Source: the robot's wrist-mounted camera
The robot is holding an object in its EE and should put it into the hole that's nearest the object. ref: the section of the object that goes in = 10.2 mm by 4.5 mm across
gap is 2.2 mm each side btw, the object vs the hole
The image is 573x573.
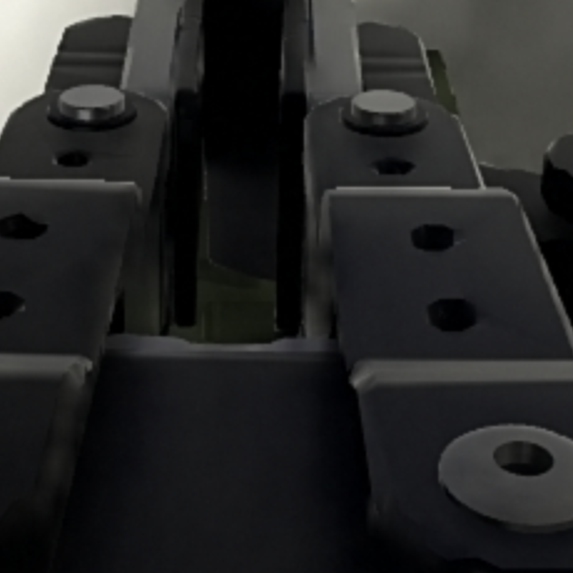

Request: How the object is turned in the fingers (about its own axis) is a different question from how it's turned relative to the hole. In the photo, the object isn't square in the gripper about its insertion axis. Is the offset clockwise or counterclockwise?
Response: Clockwise
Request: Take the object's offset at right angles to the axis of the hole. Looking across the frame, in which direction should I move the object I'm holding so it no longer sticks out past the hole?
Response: To the right.
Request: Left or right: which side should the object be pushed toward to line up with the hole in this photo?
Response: right
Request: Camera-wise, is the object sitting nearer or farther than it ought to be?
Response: farther
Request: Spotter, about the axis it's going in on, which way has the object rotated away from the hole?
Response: Clockwise
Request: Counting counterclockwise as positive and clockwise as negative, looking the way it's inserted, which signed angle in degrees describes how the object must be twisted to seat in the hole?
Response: 27°
